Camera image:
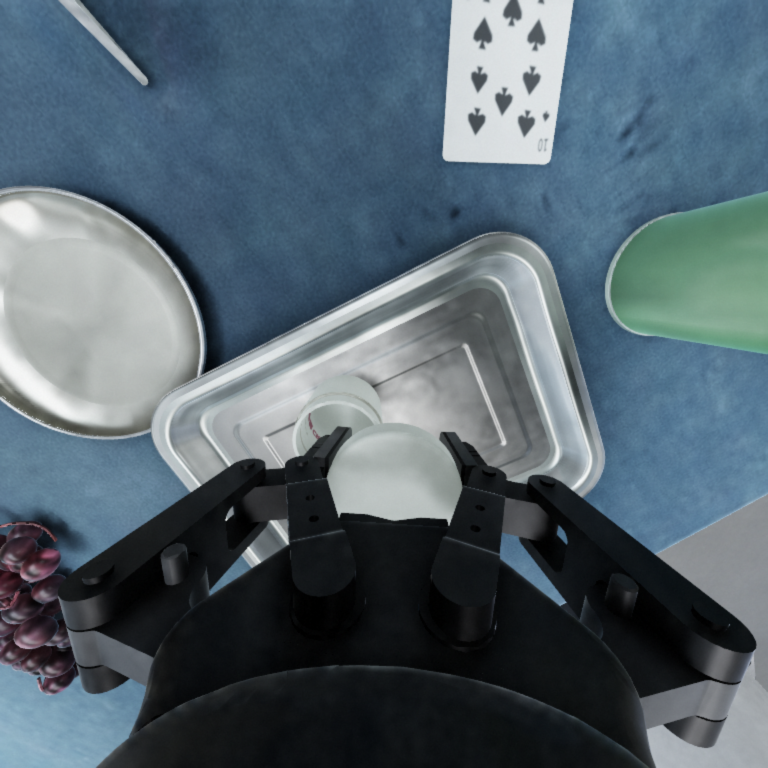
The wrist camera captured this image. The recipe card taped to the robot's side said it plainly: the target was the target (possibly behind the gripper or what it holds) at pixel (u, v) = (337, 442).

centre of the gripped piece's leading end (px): (393, 482)
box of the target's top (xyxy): [292, 400, 382, 481]
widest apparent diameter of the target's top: 90 px
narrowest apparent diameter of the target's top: 80 px
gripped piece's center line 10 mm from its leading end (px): (393, 496)
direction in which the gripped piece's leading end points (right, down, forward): [0.05, -0.23, 0.97]
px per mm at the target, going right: 2.0
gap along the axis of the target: 30 mm
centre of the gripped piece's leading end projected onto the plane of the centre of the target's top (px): (390, 446)
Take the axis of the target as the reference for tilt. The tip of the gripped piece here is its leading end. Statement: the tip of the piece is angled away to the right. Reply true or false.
true
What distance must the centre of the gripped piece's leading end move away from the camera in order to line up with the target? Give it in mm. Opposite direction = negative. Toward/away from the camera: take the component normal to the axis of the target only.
-1
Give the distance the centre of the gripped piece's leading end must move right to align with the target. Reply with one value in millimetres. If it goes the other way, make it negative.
-27
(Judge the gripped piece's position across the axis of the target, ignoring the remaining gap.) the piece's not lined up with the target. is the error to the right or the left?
to the right
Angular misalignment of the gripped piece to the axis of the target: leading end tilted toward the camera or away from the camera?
away
